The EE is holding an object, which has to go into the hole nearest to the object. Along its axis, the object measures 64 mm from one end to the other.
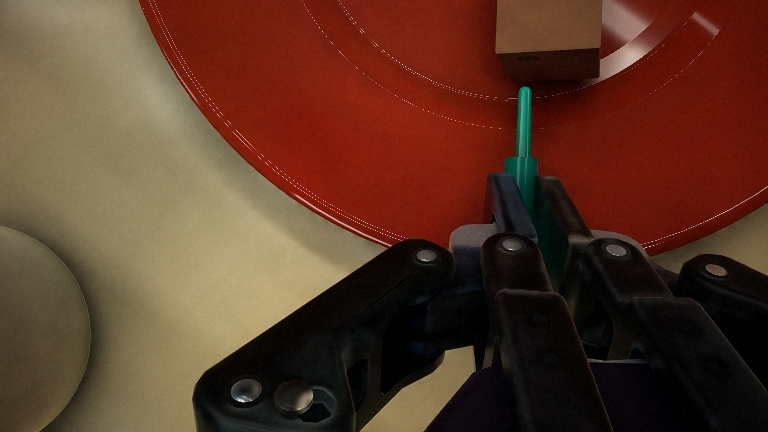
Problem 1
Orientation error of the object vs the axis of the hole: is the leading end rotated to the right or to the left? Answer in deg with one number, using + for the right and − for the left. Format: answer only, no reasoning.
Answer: -1
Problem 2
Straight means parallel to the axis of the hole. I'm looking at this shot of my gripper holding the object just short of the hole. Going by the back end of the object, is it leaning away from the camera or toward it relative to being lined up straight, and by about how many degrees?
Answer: Toward the camera, 6°
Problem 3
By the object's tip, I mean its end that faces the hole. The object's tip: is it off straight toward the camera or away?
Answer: Away, by 6°.
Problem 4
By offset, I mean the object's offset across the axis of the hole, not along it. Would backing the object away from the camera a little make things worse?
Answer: No
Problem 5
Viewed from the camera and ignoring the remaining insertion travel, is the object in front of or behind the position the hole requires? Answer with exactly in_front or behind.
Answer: in_front
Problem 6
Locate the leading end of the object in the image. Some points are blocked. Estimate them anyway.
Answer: (525, 87)
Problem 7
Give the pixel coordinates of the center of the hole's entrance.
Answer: (528, 58)
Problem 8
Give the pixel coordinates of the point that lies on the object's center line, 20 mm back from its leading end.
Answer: (523, 153)
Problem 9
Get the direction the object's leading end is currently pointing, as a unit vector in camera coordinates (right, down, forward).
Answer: [0.05, -0.99, 0.11]
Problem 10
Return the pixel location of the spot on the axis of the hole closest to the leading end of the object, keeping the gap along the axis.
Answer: (526, 89)
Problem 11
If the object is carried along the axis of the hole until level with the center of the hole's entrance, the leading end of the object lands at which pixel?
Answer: (526, 56)
